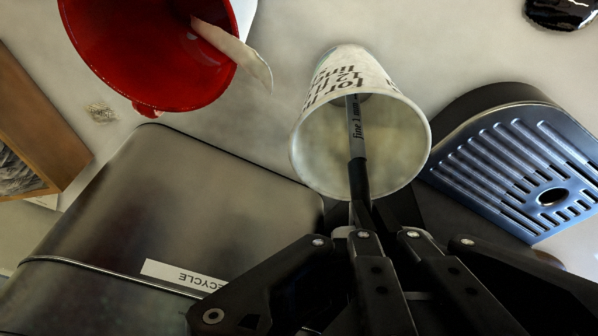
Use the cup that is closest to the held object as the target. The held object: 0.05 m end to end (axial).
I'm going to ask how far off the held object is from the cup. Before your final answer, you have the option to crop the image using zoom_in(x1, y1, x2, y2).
zoom_in(250, 10, 480, 240)
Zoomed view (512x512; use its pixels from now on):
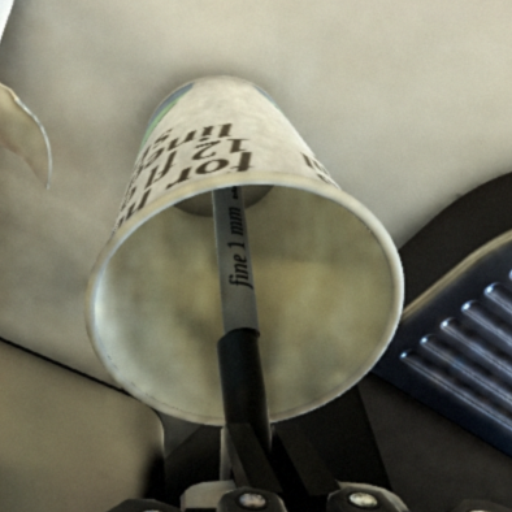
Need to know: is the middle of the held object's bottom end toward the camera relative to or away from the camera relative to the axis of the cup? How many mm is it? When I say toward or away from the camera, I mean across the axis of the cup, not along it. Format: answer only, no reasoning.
Away, 5.7 mm
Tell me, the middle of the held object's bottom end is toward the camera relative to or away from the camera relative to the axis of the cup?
Away
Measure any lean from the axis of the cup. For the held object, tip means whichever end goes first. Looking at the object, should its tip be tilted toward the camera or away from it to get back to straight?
away
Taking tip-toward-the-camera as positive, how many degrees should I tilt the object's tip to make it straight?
-8.2 degrees
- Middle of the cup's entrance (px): (239, 320)
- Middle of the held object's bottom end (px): (237, 345)
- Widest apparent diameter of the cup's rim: 300 px
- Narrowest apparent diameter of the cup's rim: 233 px
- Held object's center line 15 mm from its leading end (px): (243, 386)
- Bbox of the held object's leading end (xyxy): [216, 331, 258, 359]
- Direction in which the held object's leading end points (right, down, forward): [0.02, -0.75, 0.66]
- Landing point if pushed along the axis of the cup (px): (235, 336)
